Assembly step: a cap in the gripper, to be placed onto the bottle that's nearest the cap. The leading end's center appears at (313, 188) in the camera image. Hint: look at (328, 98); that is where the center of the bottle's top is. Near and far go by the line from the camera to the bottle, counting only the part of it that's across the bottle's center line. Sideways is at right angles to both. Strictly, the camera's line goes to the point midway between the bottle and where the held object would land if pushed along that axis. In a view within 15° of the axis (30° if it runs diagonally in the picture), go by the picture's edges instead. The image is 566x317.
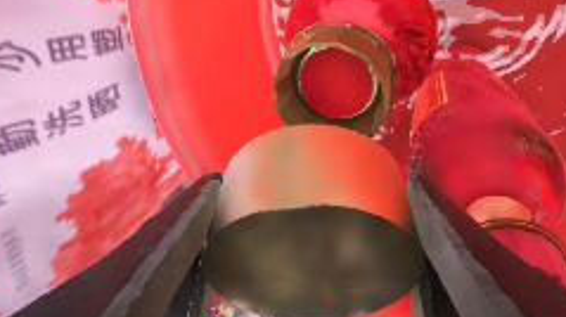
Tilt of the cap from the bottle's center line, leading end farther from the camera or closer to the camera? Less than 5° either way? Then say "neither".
closer
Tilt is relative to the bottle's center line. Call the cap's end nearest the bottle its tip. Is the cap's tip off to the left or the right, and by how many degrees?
The left, 18°
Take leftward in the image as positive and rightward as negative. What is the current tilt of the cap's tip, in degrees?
18°
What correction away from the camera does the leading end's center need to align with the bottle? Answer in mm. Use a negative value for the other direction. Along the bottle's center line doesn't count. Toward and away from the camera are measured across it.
-8.5
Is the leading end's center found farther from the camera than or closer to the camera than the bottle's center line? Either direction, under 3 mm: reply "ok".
farther
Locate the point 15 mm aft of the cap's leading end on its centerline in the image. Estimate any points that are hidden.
(312, 242)
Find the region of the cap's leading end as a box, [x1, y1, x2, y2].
[224, 123, 402, 239]
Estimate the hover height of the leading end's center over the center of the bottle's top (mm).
35.3
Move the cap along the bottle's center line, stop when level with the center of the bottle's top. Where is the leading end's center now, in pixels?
(337, 126)
